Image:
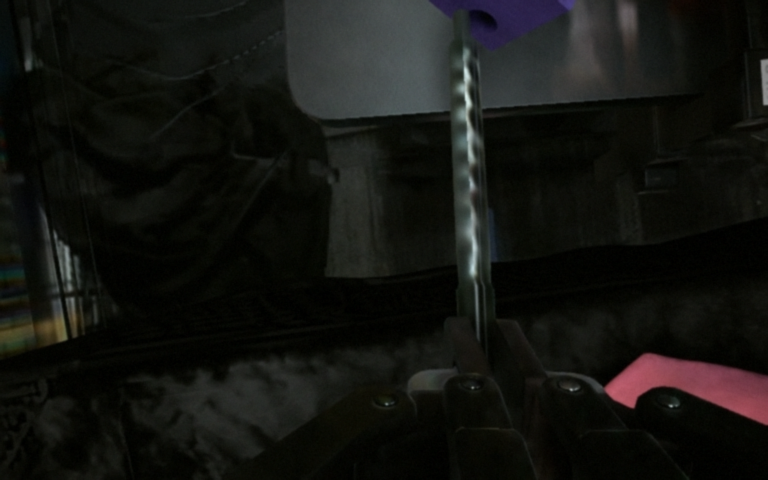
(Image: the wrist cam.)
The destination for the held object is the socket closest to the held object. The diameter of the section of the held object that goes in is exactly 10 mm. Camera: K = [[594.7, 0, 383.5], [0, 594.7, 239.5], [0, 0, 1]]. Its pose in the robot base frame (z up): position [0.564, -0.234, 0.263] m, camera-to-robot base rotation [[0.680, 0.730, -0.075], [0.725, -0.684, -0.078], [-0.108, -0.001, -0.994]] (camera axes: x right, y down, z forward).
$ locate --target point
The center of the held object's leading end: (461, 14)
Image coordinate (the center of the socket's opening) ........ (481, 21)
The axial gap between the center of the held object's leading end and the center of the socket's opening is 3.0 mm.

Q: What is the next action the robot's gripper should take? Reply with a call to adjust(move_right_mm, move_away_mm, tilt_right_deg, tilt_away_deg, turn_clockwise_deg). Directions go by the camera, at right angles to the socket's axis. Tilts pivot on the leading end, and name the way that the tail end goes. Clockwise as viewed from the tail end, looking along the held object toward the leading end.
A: adjust(7.3, 2.5, -26, 8, 0)

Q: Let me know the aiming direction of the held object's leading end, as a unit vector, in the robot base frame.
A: [-0.72, 0.63, -0.28]

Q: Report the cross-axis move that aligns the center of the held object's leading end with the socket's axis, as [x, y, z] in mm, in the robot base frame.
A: [6.7, 1.7, -3.4]

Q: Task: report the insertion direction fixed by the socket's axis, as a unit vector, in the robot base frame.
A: [-0.35, 0.90, -0.25]
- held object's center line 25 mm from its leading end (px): (464, 79)
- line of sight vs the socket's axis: 56.2 degrees
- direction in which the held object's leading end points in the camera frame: [0.00, -0.96, 0.29]
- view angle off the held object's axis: 53.1 degrees
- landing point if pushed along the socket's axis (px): (464, 7)
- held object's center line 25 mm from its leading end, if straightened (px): (430, 74)
